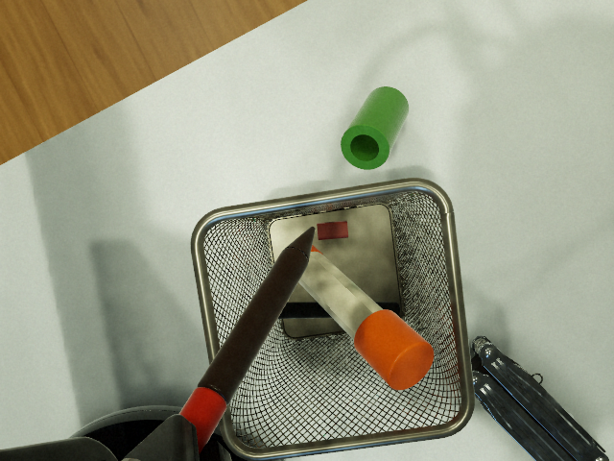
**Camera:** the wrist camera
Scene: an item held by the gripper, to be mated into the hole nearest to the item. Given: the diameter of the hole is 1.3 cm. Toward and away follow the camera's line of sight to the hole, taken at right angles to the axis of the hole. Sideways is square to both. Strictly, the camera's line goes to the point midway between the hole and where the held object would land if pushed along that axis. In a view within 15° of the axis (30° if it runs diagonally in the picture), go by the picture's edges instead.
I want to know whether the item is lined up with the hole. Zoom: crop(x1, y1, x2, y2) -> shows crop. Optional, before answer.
crop(230, 80, 480, 330)
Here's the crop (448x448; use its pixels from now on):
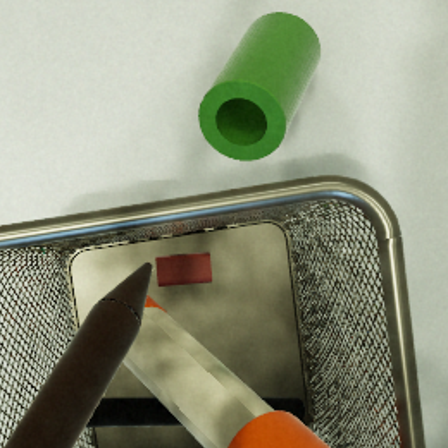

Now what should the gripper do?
Tilt the item's rear end 6 deg towards the camera, pivoting on its leading end. Move the item 2.3 mm right and 6.5 mm towards the camera. Then guide it straight in.
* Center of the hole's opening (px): (241, 122)
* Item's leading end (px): (148, 265)
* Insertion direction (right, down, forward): [0.34, -0.58, 0.75]
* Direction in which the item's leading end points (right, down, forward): [0.38, -0.63, 0.68]
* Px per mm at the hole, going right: 4.1
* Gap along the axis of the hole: 56.0 mm
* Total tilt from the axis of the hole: 6 deg
